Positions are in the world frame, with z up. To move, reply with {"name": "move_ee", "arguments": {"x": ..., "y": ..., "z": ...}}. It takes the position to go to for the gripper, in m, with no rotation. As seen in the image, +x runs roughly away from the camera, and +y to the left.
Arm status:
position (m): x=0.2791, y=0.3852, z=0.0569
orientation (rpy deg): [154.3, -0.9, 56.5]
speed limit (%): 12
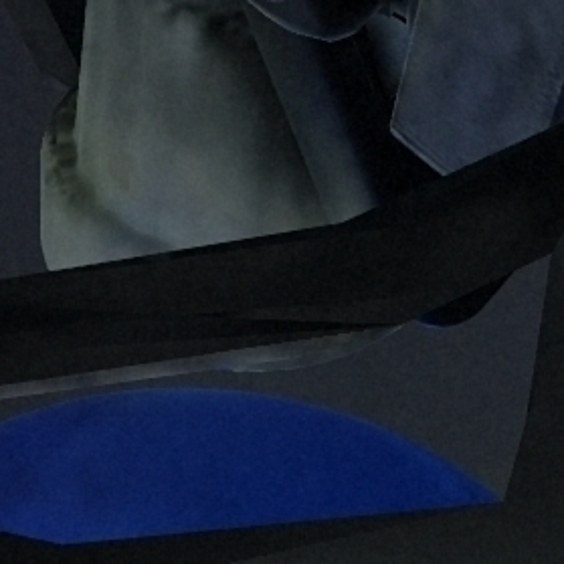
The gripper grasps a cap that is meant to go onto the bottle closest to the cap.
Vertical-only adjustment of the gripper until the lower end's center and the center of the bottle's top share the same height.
{"name": "move_ee", "arguments": {"x": 0.2791, "y": 0.3852, "z": 0.0419}}
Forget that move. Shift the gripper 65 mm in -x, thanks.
{"name": "move_ee", "arguments": {"x": 0.2141, "y": 0.3852, "z": 0.0569}}
